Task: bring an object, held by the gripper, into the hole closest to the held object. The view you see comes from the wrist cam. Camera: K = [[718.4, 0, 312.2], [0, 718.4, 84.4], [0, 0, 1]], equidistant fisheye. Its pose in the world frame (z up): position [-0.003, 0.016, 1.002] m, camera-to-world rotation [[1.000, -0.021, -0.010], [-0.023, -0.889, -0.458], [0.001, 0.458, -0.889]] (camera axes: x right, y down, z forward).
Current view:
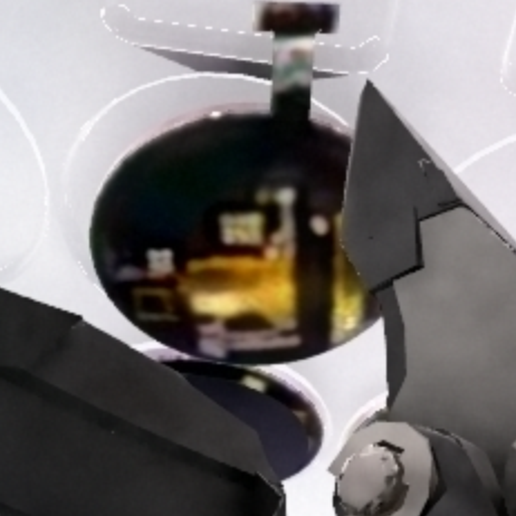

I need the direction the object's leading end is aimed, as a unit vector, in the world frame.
[-0.07, -0.01, -1.00]
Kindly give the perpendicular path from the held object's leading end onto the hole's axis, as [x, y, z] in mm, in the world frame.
[-4.7, 0.2, 0.0]
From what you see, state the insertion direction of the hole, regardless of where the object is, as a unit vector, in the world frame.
[0.00, 0.00, -1.00]
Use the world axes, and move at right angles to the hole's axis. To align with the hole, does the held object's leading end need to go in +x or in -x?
-x
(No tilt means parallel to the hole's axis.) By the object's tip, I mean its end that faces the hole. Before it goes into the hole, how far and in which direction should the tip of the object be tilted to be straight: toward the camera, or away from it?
2° toward the camera
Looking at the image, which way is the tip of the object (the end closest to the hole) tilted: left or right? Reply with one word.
left
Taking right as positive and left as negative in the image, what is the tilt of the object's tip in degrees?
-4°
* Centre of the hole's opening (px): [222, 229]
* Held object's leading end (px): [253, 244]
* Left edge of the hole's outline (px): [57, 202]
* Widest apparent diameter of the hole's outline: 334 px
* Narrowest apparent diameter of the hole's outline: 261 px
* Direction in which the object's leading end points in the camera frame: [-0.07, -0.44, 0.89]
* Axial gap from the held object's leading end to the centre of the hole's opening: 0.32 cm
